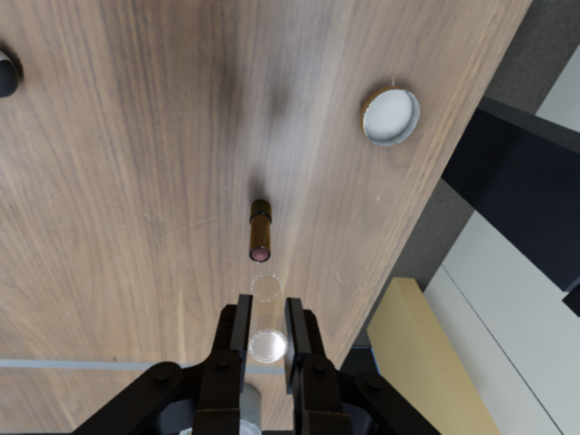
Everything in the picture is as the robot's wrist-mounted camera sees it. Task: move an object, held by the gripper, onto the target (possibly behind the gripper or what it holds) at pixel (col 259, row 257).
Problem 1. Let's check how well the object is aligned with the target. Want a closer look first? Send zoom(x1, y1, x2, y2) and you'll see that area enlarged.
zoom(220, 240, 330, 350)
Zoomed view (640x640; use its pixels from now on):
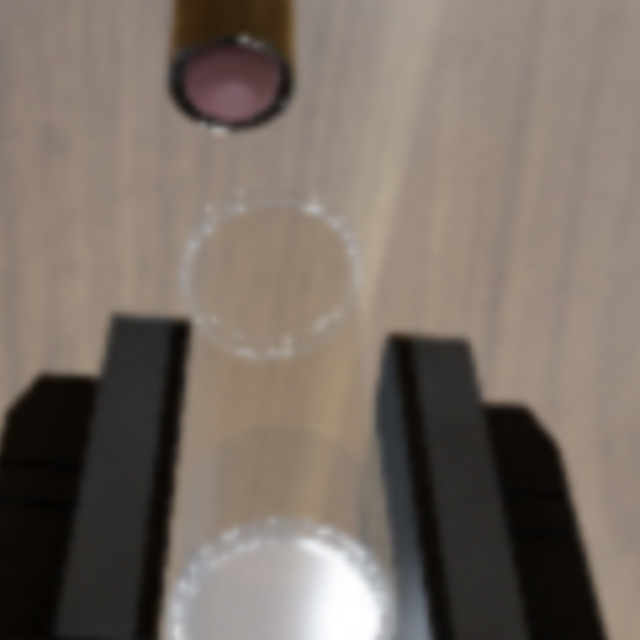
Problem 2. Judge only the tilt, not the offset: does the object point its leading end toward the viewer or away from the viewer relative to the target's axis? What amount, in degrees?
away, 19°
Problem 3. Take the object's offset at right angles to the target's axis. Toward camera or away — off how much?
2.8 mm toward the camera.
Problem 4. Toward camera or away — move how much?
2.8 mm away from the camera.
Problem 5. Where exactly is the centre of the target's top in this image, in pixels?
[231, 104]
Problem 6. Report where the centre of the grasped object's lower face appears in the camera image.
[271, 264]
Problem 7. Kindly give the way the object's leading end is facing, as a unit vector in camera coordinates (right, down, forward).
[-0.09, -0.28, 0.96]
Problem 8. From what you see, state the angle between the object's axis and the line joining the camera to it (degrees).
29°
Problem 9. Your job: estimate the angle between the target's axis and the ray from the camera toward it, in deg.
43°
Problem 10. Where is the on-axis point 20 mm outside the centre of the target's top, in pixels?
[228, 233]
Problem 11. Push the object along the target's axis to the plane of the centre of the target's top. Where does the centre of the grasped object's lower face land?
[270, 86]
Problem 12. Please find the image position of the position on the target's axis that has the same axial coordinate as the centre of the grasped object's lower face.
[227, 282]
